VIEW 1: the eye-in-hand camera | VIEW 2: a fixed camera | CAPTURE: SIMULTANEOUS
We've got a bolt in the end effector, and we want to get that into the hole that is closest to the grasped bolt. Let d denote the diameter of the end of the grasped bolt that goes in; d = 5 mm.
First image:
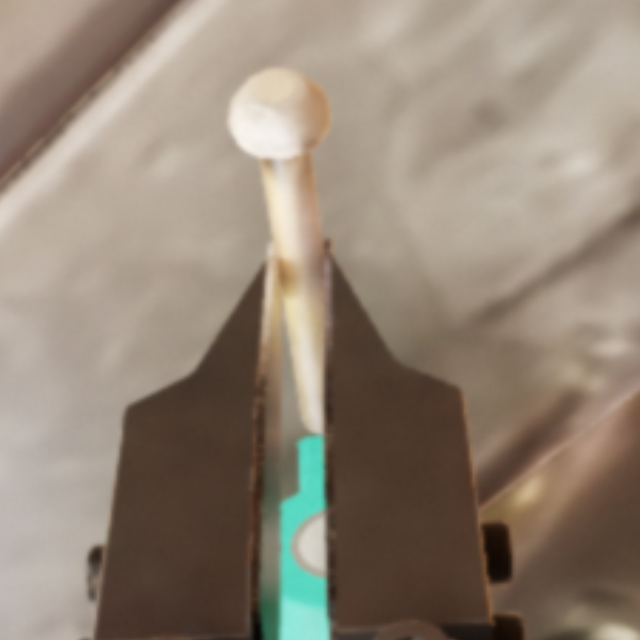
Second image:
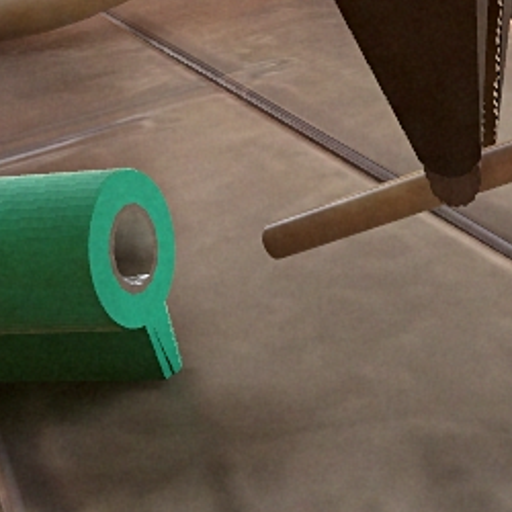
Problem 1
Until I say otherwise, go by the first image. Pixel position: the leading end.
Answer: x=323, y=418
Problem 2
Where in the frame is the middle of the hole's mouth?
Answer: x=338, y=541
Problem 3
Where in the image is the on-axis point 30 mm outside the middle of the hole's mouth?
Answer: x=312, y=353
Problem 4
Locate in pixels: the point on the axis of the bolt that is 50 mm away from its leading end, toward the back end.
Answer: x=280, y=120
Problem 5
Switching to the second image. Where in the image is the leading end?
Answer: x=271, y=242
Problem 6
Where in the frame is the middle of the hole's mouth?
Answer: x=134, y=248
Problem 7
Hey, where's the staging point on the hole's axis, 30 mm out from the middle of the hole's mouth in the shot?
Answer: x=342, y=237
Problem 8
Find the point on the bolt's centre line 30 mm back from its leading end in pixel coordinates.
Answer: x=476, y=172
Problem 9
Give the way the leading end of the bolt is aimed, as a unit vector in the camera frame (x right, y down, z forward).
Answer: [-0.87, 0.31, 0.38]
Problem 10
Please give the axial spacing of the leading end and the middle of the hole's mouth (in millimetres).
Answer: 20.2 mm
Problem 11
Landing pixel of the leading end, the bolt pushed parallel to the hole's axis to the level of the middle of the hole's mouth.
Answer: x=133, y=249
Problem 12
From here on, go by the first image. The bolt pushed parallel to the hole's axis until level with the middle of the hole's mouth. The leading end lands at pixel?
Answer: x=340, y=541
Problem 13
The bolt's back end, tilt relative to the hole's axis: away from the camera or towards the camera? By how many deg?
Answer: towards, 15 degrees
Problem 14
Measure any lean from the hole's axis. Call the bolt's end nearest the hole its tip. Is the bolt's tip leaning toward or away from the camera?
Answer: It's leaning away from the camera.
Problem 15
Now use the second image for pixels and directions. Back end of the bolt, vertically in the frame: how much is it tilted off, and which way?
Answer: 13°, up
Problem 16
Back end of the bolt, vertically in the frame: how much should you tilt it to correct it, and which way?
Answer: 13°, down
